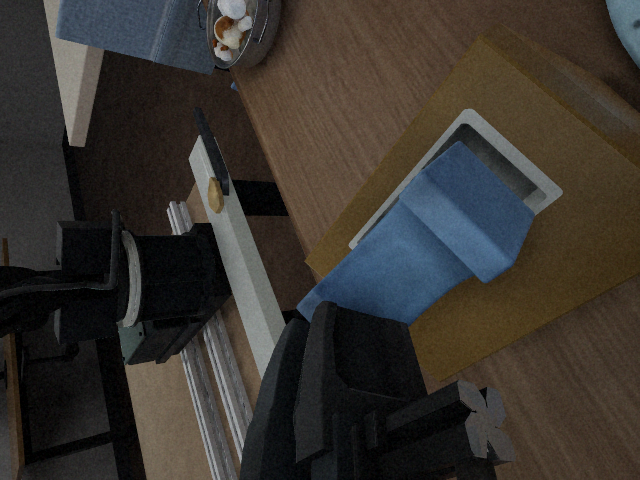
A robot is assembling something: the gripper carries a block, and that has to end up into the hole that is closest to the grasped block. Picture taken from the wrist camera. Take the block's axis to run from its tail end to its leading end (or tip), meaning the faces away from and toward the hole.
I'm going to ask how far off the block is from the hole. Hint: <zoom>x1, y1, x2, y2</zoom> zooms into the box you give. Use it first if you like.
<zoom>260, 0, 620, 360</zoom>
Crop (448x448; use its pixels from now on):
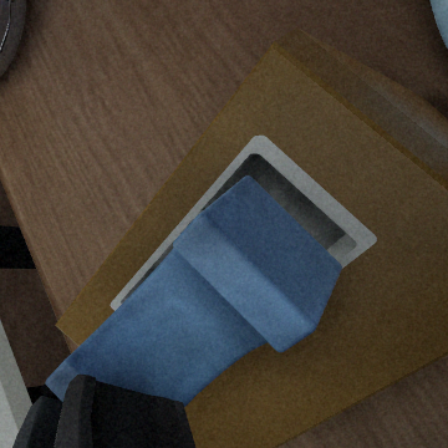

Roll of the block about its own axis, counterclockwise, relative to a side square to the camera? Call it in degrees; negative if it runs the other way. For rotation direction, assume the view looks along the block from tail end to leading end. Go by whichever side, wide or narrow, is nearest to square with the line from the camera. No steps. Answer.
-10

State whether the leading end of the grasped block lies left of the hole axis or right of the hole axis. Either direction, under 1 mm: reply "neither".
neither

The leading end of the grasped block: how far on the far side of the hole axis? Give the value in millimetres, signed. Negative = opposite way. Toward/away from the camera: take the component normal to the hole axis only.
-5.0

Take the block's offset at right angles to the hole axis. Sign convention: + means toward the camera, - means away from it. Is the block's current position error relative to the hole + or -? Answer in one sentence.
The error is +.

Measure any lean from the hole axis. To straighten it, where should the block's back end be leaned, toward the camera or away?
It should be leaned away from the camera.

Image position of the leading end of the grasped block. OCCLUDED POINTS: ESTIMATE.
(204, 302)

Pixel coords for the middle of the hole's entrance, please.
(220, 278)

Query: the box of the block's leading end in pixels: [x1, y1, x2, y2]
[98, 172, 349, 401]

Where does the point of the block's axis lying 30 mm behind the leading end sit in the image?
(162, 362)

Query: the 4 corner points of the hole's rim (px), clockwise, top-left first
(253, 149), (363, 241), (196, 374), (117, 304)

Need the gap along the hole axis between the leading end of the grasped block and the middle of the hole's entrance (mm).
21.3 mm

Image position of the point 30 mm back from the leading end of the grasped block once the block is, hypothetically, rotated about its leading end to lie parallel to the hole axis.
(159, 371)

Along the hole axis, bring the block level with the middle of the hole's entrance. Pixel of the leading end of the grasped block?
(229, 265)

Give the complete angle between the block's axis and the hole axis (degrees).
5 degrees
